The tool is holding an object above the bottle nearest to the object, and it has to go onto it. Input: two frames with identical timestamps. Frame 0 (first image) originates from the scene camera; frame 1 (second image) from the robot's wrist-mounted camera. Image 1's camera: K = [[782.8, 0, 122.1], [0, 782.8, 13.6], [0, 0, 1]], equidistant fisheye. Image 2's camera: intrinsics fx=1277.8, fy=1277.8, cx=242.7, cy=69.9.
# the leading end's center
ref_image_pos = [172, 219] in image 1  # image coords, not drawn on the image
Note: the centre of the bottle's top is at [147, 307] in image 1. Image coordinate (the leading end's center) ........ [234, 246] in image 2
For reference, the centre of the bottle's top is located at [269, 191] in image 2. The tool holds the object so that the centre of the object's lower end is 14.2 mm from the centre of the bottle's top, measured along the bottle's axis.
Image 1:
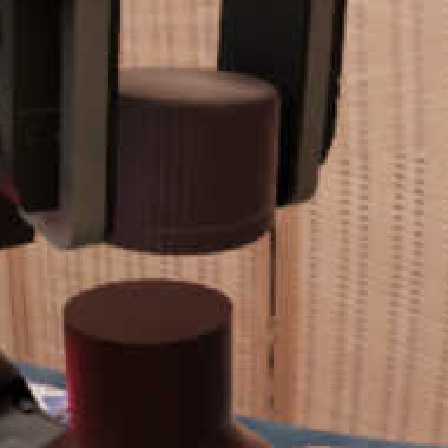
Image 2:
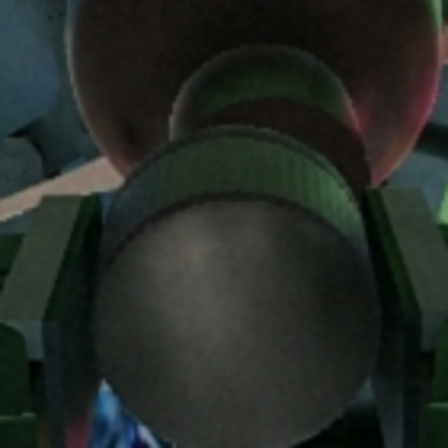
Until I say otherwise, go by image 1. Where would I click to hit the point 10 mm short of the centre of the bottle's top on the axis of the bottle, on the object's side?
[146, 250]
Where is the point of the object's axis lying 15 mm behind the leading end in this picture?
[175, 130]
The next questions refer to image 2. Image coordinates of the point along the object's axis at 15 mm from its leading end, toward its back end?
[235, 301]
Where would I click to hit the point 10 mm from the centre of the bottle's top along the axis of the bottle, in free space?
[273, 226]
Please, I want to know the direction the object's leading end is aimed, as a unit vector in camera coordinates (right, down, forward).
[-0.01, -0.28, 0.96]
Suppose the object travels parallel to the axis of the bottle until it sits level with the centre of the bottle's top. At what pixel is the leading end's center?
[231, 195]
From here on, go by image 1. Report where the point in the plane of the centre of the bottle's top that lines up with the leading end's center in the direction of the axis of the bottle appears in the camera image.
[173, 299]
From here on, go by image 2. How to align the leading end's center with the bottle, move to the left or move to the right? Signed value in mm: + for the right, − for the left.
5.1
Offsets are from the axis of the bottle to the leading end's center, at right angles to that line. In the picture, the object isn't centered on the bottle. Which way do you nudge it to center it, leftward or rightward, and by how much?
Rightward, 5.1 mm
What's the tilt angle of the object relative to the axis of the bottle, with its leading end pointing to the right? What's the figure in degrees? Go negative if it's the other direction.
0.3
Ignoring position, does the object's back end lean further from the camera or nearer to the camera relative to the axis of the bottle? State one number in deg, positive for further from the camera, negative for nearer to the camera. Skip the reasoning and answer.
-5.0
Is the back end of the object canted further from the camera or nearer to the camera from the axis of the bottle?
Nearer
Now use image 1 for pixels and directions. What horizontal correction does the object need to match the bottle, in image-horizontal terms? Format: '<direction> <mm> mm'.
left 4.2 mm
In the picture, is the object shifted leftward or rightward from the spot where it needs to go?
It's shifted rightward.
